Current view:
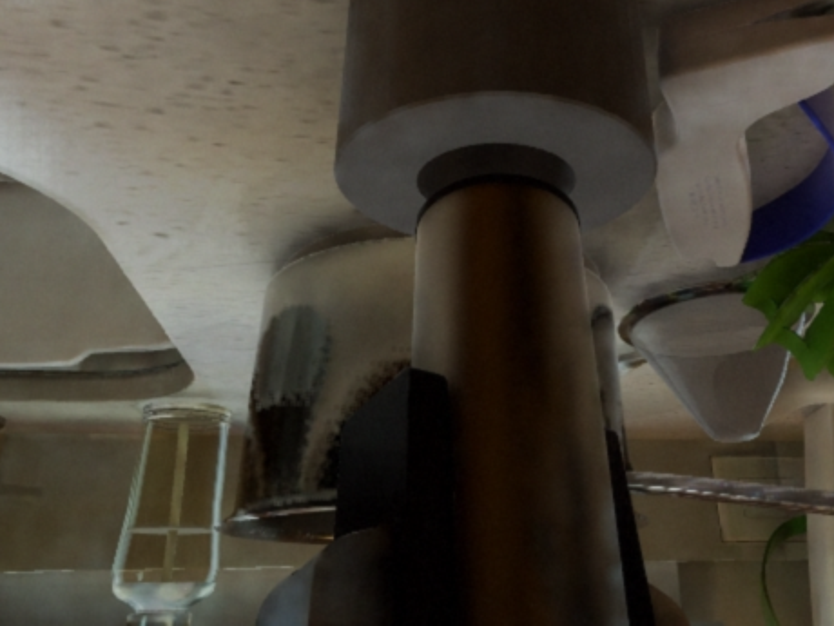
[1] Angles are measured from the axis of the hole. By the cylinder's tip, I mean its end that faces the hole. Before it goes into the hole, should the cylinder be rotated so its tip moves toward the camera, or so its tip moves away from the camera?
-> It should be rotated so its tip moves toward the camera.

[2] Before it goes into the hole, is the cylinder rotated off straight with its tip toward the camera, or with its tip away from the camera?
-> It's rotated with its tip away from the camera.

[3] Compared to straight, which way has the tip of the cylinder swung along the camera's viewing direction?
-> Away from the camera

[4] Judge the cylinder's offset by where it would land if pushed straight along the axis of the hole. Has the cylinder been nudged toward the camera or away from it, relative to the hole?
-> Toward it

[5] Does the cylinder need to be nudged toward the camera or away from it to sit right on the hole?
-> Away from it

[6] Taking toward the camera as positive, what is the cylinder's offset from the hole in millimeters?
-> 17.6 mm
